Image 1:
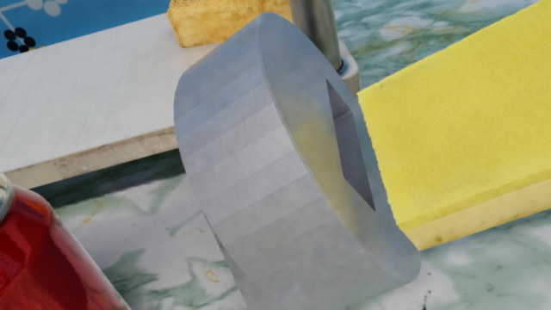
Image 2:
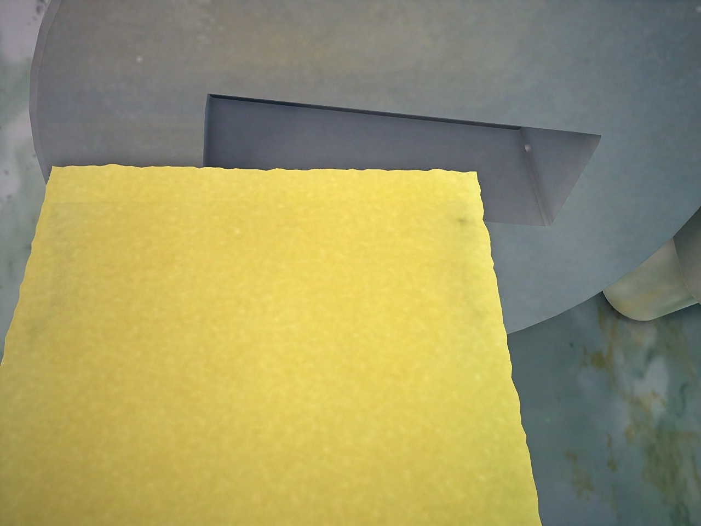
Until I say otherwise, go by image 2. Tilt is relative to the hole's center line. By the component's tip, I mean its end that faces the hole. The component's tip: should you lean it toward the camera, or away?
away
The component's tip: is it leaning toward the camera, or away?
toward
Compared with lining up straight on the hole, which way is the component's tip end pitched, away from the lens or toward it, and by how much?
Toward the lens, 5.3°
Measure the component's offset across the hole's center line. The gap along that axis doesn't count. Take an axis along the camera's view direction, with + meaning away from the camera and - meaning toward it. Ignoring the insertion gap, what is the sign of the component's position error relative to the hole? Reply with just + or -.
-
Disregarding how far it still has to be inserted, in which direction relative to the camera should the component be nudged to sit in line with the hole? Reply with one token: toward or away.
away
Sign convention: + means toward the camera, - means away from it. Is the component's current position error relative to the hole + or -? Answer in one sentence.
The error is +.
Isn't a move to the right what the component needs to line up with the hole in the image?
Yes
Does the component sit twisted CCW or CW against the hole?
It sits twisted 7.1° CCW.
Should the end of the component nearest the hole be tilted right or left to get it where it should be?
left
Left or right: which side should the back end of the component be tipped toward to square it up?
Right
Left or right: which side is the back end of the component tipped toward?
Left
